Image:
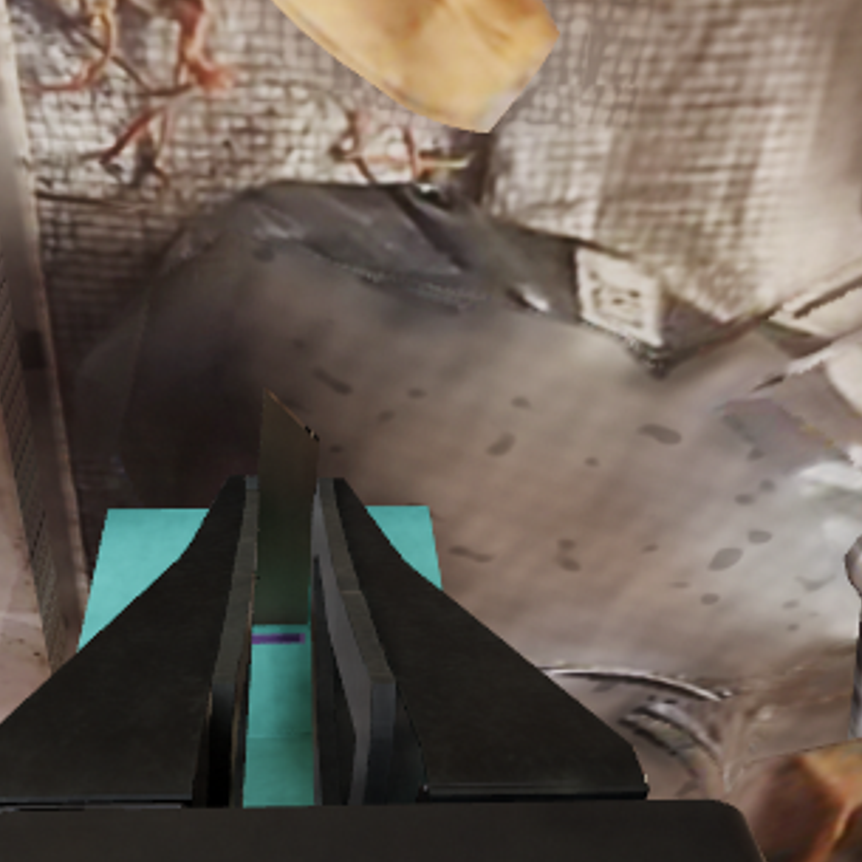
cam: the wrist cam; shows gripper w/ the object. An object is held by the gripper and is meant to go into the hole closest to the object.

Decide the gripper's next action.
Swing the object's rear end 5° further from the camera, pivoting on its leading end. Move the object 0.18 cm to the left and 0.25 cm nearer to the camera. Then slide it straight in.
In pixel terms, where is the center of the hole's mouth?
[267, 638]
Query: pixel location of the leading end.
[276, 623]
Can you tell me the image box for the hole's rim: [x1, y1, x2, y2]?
[233, 634, 300, 644]
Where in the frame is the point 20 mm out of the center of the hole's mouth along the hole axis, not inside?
[267, 569]
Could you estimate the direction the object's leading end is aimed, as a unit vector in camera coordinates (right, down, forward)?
[-0.07, 0.82, 0.57]
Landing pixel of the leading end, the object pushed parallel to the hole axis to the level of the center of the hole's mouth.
[276, 627]
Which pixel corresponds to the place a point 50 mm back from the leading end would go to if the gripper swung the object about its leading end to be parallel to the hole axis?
[278, 432]
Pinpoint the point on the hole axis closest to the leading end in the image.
[267, 634]
